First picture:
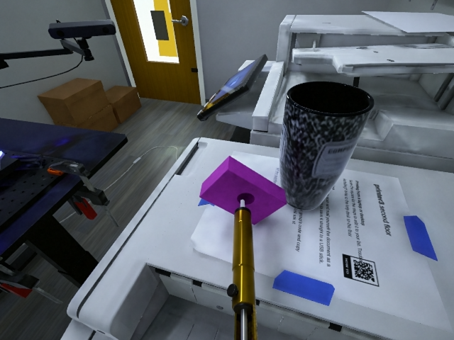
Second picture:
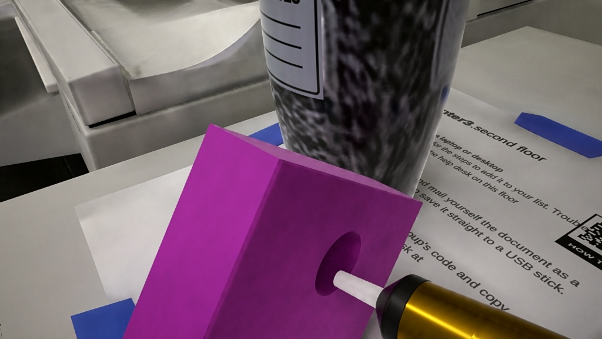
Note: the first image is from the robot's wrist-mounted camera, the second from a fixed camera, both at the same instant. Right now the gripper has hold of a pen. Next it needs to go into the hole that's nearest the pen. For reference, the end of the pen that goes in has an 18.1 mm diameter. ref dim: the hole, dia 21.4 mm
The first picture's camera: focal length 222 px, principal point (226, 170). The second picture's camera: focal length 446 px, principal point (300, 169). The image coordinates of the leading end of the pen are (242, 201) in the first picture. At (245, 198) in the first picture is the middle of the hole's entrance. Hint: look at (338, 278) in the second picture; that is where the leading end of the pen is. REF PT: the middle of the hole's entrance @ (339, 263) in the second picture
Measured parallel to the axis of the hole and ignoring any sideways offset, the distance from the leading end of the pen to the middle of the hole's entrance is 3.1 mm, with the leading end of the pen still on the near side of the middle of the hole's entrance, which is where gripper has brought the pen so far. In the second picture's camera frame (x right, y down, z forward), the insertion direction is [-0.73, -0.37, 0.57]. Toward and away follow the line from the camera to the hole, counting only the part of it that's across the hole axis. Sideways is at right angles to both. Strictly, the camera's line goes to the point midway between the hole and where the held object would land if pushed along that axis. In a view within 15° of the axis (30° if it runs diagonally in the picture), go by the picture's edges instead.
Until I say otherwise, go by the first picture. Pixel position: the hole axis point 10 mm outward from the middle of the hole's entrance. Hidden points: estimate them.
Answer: (245, 205)
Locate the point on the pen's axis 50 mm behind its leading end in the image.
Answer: (242, 233)
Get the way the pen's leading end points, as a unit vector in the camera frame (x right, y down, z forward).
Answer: [0.05, -0.54, 0.84]
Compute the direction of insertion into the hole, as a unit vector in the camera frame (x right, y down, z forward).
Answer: [0.07, -0.67, 0.74]
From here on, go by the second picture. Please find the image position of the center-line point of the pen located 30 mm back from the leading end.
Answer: (435, 325)
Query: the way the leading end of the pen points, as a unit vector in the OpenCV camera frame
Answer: [-0.73, -0.23, 0.64]
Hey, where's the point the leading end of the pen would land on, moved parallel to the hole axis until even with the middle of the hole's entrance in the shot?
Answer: (330, 272)
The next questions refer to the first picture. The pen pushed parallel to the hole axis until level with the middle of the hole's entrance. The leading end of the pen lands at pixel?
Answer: (242, 199)
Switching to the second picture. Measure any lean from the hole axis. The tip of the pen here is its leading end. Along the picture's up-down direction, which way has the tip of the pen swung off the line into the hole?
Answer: Downward
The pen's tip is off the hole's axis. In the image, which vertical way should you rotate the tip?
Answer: Up
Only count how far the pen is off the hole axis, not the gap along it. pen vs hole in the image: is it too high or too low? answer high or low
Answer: low
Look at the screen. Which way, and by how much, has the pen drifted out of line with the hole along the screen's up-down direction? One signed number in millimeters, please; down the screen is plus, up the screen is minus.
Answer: +3.6 mm
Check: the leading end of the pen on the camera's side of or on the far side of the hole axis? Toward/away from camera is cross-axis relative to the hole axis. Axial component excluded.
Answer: Camera's side
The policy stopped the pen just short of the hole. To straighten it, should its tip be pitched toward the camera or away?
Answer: Its tip should be pitched toward the camera.
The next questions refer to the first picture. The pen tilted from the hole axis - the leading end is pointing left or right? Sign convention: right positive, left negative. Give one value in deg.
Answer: -1.4
